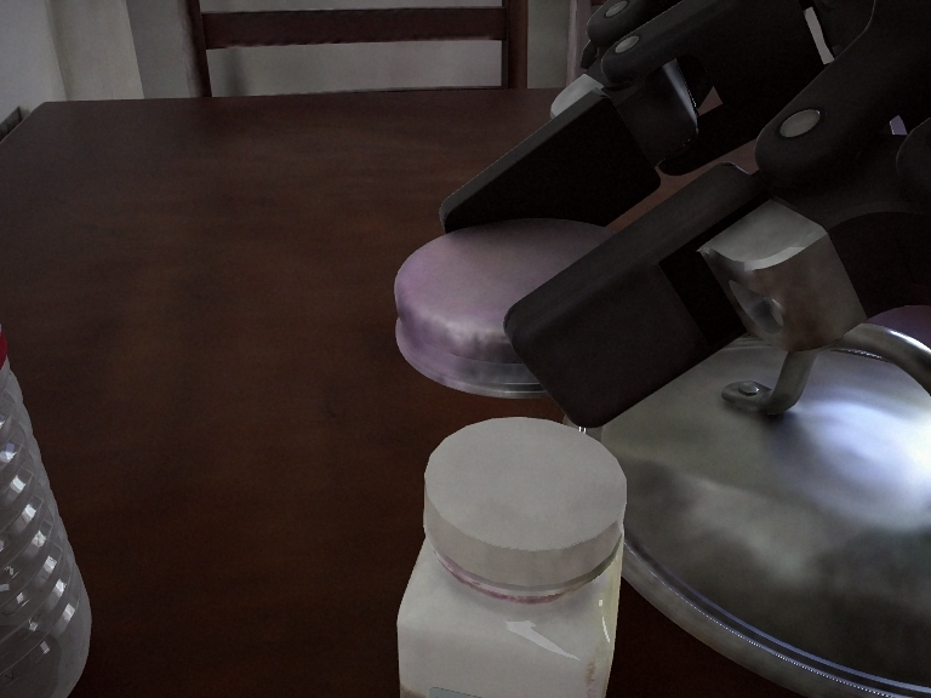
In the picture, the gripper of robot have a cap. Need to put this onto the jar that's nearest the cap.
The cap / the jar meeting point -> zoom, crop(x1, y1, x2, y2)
crop(280, 230, 700, 650)
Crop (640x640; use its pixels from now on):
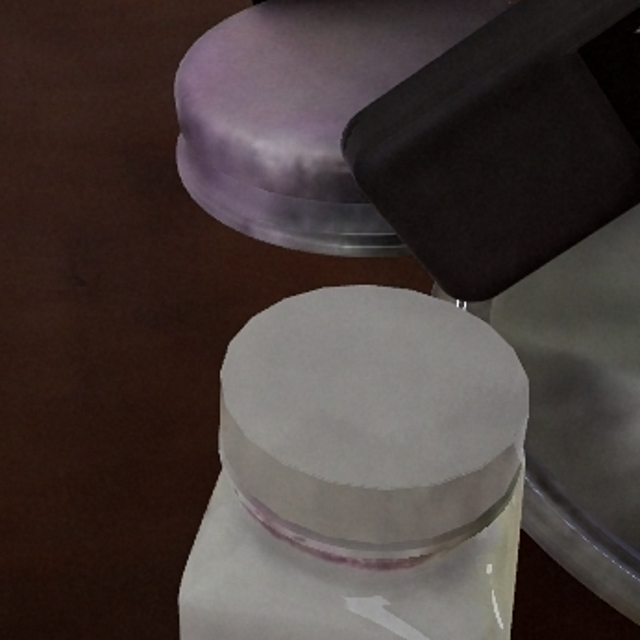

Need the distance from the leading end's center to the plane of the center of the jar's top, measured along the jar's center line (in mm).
33.8 mm

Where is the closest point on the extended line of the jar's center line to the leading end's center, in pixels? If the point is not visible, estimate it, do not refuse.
x=393, y=140

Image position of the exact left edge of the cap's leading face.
x=178, y=146

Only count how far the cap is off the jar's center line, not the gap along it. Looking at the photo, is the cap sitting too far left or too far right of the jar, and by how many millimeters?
Too far left, 1.7 mm

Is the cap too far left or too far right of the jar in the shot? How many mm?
Left, 1.7 mm

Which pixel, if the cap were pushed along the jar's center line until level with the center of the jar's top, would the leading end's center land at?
x=360, y=380

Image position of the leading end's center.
x=377, y=144

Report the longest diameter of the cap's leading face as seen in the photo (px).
406 px

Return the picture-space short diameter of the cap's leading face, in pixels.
201 px

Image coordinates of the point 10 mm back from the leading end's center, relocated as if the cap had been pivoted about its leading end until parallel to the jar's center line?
x=383, y=62

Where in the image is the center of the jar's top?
x=374, y=375

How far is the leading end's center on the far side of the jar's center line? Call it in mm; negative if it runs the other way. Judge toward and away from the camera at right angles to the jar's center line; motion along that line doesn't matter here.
-1.1

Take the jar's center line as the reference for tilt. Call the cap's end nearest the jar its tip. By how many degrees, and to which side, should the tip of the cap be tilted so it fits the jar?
6° to the left

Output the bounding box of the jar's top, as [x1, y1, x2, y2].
[220, 284, 529, 489]
